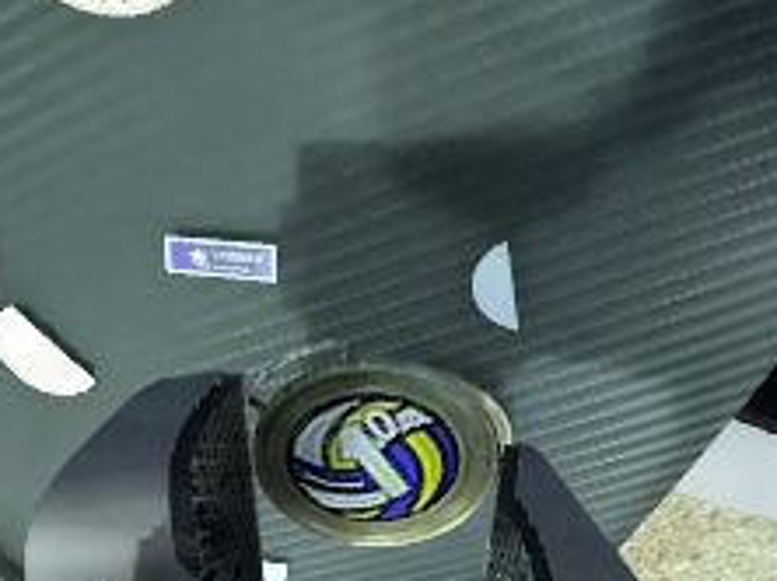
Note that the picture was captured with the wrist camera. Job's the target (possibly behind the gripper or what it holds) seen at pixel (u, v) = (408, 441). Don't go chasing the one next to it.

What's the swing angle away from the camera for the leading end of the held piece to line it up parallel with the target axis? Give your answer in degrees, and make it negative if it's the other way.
-5

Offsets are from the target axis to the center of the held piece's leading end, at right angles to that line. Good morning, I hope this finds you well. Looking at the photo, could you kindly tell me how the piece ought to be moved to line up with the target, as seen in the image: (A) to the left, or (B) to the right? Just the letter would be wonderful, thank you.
B

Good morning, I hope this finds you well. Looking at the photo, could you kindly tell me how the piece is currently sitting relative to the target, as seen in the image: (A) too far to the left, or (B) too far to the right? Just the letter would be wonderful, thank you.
A

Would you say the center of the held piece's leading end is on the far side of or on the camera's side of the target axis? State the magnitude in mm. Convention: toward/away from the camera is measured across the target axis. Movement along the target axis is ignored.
29.5 mm to the camera's side

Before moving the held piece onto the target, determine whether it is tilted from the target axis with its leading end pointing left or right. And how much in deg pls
1° left
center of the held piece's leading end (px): [368, 447]
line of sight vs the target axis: 46°
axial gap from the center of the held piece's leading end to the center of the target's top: 30.4 mm
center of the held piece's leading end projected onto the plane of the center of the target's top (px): [376, 327]
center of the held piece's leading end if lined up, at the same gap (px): [405, 560]
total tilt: 5°
